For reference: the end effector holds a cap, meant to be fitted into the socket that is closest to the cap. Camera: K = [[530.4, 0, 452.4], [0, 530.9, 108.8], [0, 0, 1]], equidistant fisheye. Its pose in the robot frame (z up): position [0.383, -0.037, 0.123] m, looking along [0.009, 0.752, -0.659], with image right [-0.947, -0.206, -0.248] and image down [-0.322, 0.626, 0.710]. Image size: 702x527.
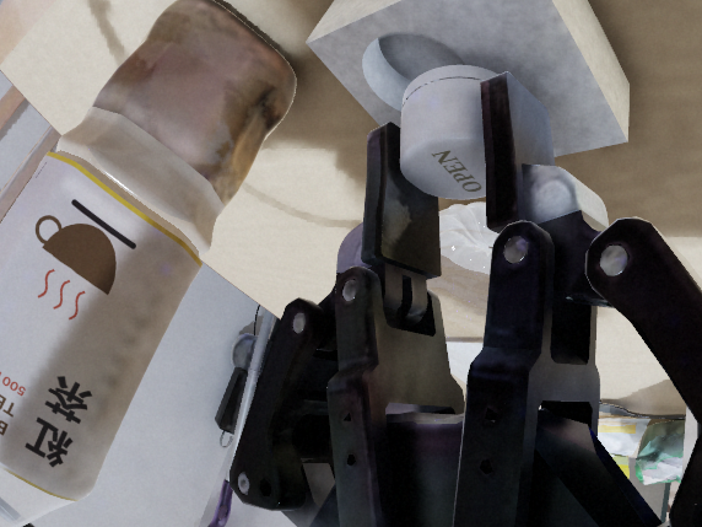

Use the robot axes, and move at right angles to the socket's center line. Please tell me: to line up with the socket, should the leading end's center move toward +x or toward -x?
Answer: +x
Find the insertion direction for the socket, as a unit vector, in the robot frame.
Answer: [0.00, 0.00, -1.00]
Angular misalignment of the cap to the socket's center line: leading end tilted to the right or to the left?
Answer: Left
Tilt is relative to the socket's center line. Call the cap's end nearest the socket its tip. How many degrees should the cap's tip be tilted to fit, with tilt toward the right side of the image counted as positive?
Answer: 14°
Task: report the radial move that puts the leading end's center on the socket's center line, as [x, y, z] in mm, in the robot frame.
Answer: [13.8, 0.0, 0.0]
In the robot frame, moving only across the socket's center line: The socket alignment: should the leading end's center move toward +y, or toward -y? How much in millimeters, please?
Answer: 0.0 mm
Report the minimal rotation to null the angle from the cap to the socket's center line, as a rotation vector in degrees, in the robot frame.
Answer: [2, 14, 0]
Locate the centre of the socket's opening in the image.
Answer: [416, 77]
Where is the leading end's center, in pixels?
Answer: [460, 104]
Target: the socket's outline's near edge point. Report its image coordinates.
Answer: [429, 36]
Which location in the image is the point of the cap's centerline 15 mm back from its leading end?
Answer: [459, 151]
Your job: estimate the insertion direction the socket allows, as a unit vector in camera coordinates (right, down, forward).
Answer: [0.25, -0.71, 0.66]
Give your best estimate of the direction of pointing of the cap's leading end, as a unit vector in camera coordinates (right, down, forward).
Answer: [0.03, -0.79, 0.62]
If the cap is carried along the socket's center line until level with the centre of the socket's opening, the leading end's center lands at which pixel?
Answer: [463, 94]
